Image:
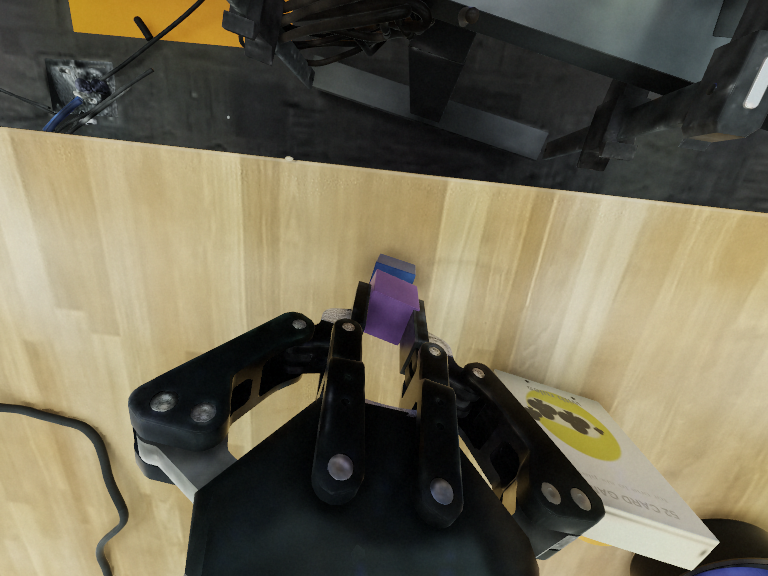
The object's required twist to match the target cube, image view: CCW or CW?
CCW
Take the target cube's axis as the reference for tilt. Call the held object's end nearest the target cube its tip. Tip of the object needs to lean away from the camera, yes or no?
Yes
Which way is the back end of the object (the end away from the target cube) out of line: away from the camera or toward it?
Away from the camera
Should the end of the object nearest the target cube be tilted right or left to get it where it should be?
right
